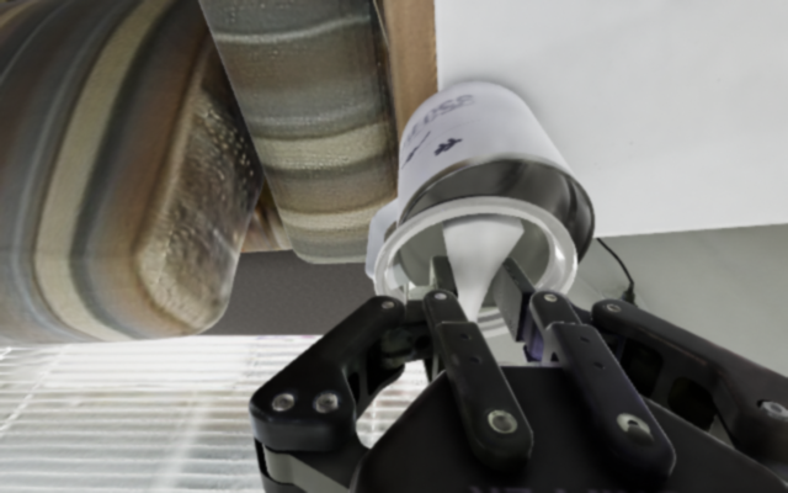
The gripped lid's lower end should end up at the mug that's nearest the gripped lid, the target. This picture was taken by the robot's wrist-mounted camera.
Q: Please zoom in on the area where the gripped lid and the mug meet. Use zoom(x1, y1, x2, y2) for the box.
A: zoom(300, 0, 750, 450)
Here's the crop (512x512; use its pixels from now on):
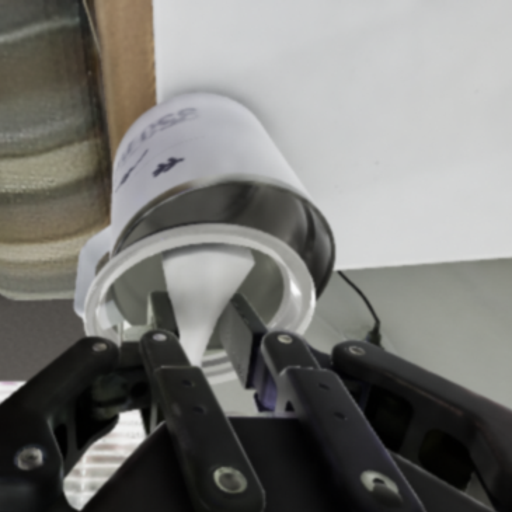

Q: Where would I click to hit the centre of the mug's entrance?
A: (218,280)

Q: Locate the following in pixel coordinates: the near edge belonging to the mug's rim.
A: (201,189)

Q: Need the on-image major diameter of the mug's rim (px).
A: 221 px

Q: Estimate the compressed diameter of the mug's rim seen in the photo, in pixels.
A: 158 px

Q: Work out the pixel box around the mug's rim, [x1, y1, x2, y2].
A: [112, 185, 330, 348]

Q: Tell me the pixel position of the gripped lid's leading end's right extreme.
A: (298,282)

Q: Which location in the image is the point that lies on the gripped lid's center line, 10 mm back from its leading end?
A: (195,321)

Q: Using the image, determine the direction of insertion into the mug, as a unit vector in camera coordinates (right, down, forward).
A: [0.03, -0.66, 0.75]

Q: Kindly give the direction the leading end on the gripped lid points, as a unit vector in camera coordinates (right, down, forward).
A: [0.02, -0.68, 0.73]

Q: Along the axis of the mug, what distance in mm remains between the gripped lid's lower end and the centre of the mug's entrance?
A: 2 mm

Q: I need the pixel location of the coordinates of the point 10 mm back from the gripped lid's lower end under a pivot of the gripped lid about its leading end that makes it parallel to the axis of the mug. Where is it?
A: (195,321)

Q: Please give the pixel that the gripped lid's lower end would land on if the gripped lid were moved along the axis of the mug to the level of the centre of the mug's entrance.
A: (191,300)

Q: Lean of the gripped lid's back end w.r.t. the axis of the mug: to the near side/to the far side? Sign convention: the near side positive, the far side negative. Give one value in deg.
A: -1

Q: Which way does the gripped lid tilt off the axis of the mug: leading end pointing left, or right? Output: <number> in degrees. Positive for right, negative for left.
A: -1

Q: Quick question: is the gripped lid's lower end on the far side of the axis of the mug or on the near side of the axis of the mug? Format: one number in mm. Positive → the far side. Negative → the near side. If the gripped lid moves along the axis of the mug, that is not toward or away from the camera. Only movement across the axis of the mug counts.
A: 8

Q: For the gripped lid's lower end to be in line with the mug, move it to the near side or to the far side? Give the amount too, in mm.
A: near side, 8 mm
